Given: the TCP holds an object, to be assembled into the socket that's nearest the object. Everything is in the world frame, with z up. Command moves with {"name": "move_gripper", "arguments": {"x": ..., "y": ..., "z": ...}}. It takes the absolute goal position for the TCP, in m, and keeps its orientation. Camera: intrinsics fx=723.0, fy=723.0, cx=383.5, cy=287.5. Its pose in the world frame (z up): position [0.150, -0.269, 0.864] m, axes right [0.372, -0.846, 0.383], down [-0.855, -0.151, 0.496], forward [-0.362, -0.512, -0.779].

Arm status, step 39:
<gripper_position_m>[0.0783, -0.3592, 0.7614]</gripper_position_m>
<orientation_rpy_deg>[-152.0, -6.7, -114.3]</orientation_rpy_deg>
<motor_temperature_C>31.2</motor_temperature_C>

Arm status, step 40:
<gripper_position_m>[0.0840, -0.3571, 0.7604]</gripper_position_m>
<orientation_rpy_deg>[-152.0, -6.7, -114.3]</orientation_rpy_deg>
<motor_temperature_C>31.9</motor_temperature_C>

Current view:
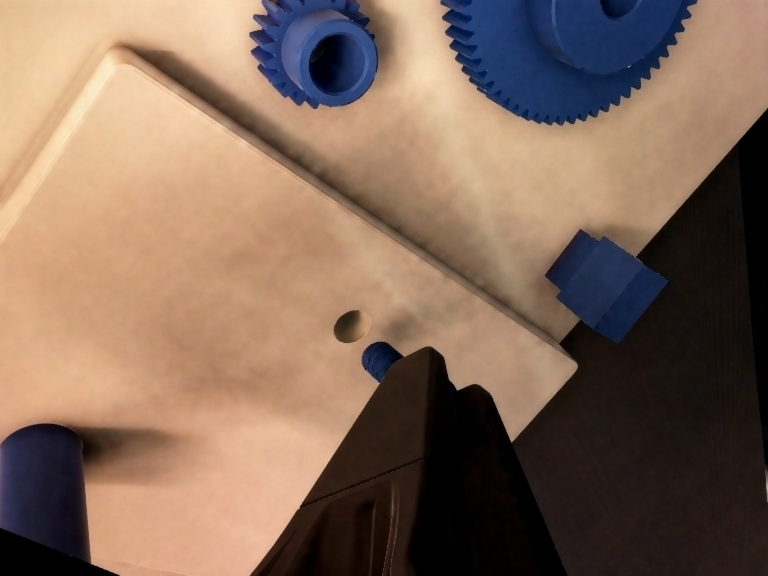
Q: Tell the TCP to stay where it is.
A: {"name": "move_gripper", "arguments": {"x": 0.0840, "y": -0.3571, "z": 0.7604}}
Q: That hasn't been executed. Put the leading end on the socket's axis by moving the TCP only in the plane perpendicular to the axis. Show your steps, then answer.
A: Now at [0.0840, -0.3571, 0.7604]
Move by [0.0035, 0.0056, 0.0000]
x: 0.0840 + 0.0035 = 0.0875
y: -0.3571 + 0.0056 = -0.3515
z: 0.7604 + 0.0000 = 0.7604
Final answer: {"name": "move_gripper", "arguments": {"x": 0.0875, "y": -0.3515, "z": 0.7604}}
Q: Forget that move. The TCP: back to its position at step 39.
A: {"name": "move_gripper", "arguments": {"x": 0.0783, "y": -0.3592, "z": 0.7614}}
